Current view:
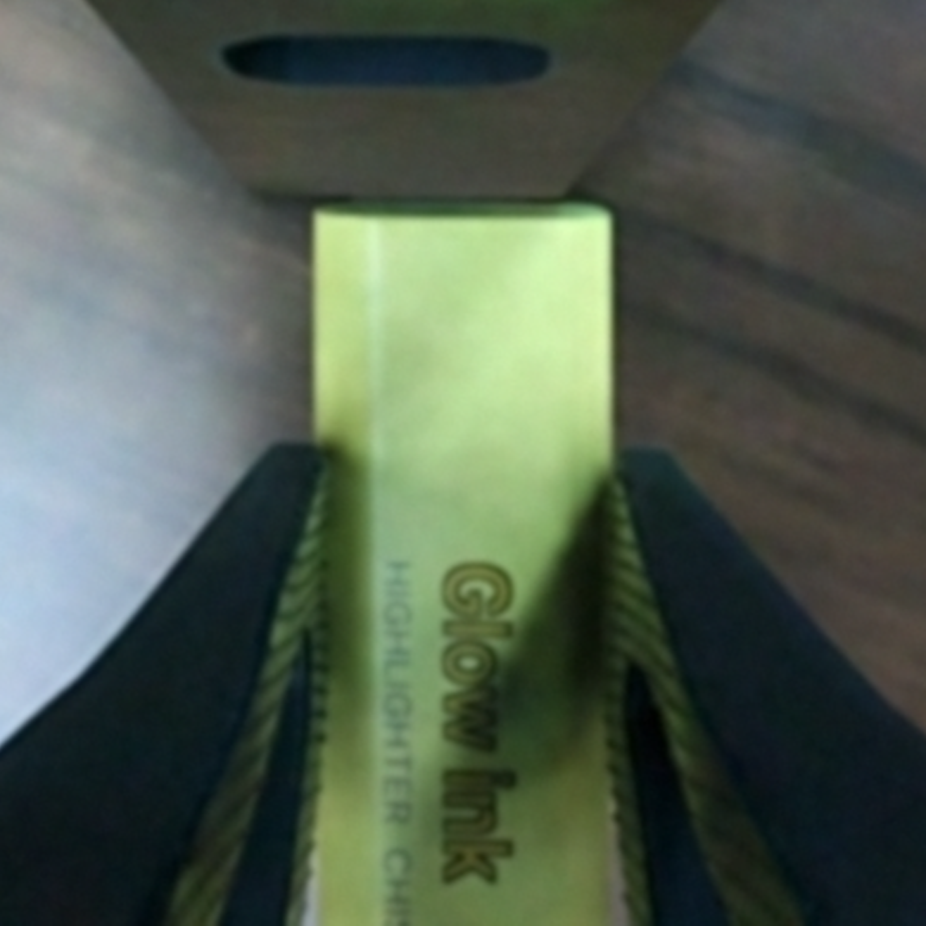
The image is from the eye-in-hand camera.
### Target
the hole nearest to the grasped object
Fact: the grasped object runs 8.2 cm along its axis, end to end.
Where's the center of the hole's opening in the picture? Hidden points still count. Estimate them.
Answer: (386, 63)

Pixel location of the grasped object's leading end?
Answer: (461, 209)

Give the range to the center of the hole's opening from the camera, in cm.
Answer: 9.7 cm

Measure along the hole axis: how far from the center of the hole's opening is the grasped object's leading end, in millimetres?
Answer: 11 mm

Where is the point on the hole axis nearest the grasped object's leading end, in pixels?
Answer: (383, 197)

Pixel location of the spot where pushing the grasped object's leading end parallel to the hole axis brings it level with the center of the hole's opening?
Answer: (461, 81)

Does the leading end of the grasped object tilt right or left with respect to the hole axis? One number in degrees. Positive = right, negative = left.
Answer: 0

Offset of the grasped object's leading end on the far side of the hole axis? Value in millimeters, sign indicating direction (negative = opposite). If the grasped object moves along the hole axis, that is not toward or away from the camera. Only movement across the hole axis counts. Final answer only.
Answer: 6

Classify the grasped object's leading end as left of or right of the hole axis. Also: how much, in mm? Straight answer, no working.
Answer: right, 6 mm

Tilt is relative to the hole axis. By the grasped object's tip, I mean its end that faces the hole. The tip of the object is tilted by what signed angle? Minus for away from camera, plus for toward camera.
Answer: +13°
